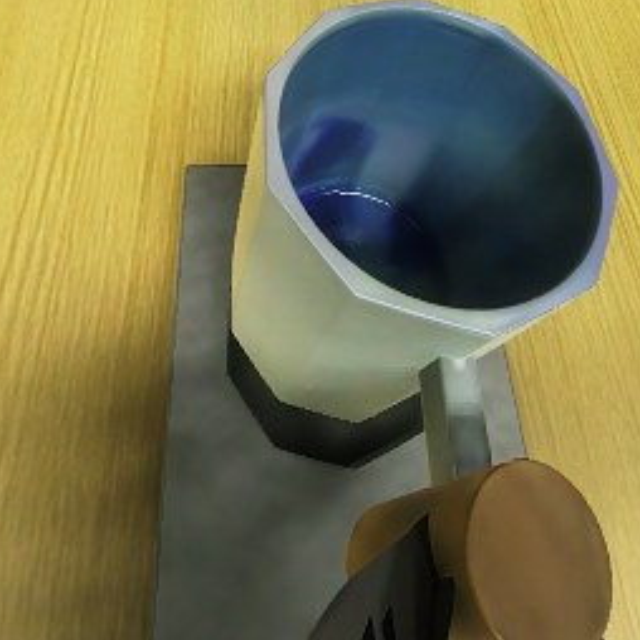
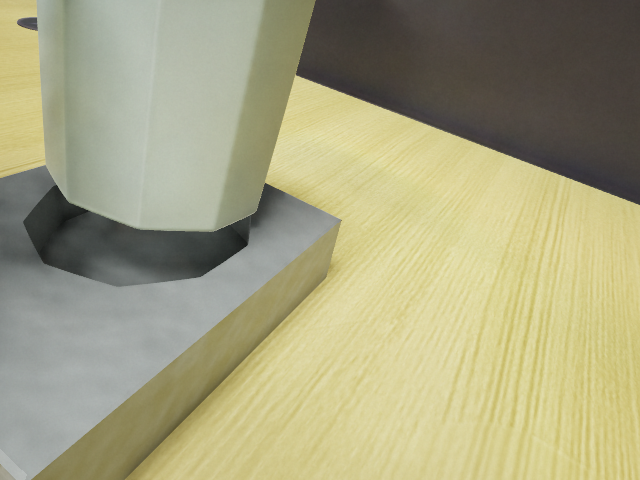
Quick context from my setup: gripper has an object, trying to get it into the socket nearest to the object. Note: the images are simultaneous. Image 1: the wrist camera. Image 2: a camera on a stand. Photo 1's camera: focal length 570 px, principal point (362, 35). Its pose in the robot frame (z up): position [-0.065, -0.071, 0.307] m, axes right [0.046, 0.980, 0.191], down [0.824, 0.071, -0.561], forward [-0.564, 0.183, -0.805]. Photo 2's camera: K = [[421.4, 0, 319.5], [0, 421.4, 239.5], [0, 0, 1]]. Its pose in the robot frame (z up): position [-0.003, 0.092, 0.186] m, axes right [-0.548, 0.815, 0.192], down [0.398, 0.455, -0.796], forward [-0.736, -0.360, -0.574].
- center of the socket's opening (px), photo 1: (345, 320)
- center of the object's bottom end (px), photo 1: (344, 284)
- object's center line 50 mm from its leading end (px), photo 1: (382, 227)
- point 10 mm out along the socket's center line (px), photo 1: (349, 316)
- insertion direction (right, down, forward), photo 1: [-0.19, 0.56, 0.81]
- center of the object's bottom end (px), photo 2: (163, 177)
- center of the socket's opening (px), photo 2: (148, 214)
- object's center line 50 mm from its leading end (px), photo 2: (179, 52)
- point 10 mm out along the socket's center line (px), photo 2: (147, 194)
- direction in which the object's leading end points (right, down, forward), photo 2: [-0.30, 0.81, 0.51]
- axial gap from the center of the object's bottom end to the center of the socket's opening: 1.33 cm
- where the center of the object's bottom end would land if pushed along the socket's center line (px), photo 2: (164, 204)
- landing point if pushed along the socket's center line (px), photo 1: (338, 292)
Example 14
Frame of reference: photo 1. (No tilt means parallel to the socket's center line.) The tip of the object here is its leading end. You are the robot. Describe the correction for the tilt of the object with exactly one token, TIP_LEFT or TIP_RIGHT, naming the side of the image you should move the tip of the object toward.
TIP_RIGHT
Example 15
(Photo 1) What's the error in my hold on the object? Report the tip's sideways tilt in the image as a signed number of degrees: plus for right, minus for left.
-3°
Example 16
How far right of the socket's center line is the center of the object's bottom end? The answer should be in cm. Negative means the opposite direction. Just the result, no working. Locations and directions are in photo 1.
-0.26
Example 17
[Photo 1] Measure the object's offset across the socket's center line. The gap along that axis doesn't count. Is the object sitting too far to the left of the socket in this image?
Yes
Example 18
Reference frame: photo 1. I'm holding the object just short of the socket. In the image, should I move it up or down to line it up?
down
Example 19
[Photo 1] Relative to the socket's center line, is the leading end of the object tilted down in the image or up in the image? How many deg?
down, 7°
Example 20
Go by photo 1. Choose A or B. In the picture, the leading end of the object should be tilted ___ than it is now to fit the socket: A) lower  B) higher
B
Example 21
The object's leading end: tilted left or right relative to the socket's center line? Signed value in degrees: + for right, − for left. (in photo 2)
-7
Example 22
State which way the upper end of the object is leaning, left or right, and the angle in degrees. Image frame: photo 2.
Right, 7 degrees
